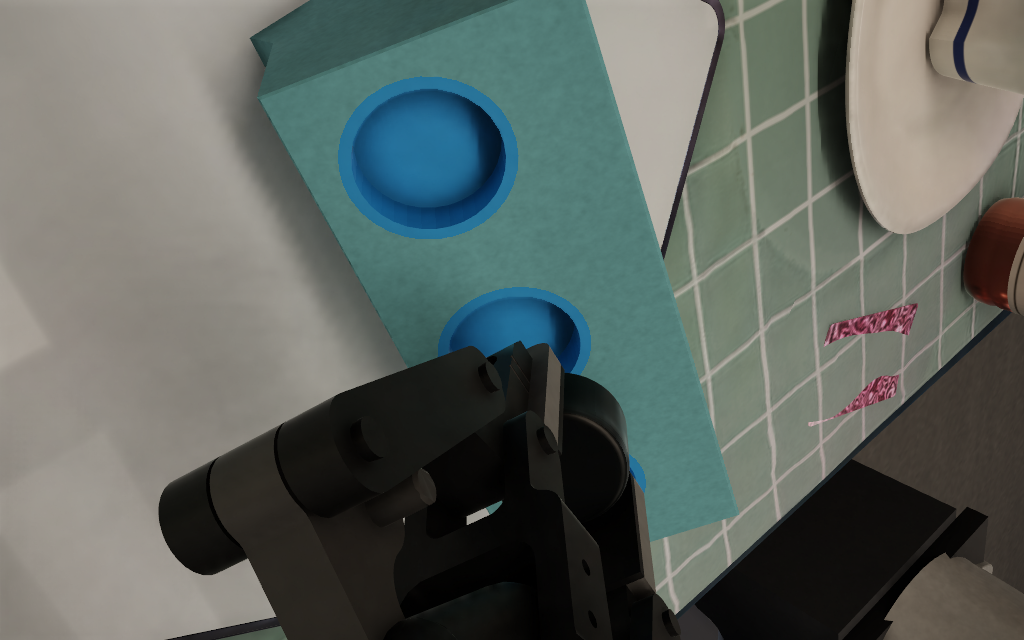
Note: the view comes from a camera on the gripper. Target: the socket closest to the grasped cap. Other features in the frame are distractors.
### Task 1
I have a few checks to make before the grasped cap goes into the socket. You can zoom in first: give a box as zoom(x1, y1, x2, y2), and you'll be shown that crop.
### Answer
zoom(380, 160, 730, 510)
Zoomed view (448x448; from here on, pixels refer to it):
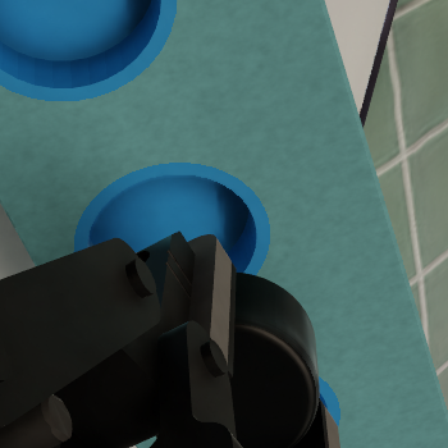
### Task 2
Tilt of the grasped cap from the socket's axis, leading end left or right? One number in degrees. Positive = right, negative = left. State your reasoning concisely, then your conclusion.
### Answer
Leading end at (229, 346)
10 mm back along its center line: (228, 378)
If it were straight, that would be at (237, 386)
The difference has a component of 7.0 px left
At about 5.87 px/mm, that's 7.0 / 5.87 = 1.2 mm
Its tail end leans asin(1.2 / 10) = 7° that way, so its leading end points right
Answer: 7
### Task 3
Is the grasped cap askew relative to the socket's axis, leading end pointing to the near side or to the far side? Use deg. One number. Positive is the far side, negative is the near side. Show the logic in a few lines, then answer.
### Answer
If it were straight, the grasped cap would be seen about 44° from end-on
It's seen about 32° from end-on
Its tail end leans 44 - 32 = 12° to the near side, so its leading end points to the far side
Answer: 12
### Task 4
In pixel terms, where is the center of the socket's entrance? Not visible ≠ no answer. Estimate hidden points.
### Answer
(172, 244)
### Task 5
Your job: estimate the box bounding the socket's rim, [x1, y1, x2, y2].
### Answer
[87, 174, 256, 308]
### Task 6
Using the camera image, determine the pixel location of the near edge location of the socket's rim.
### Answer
(159, 176)
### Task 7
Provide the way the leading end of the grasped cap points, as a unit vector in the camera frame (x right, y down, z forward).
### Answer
[0.05, -0.43, 0.90]
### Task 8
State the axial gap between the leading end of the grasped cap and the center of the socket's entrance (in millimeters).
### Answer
30.8
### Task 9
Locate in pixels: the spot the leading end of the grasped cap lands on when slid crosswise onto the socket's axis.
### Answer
(190, 351)
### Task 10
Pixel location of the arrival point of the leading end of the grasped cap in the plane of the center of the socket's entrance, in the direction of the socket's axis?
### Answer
(207, 239)
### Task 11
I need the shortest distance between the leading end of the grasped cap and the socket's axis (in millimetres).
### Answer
6.9
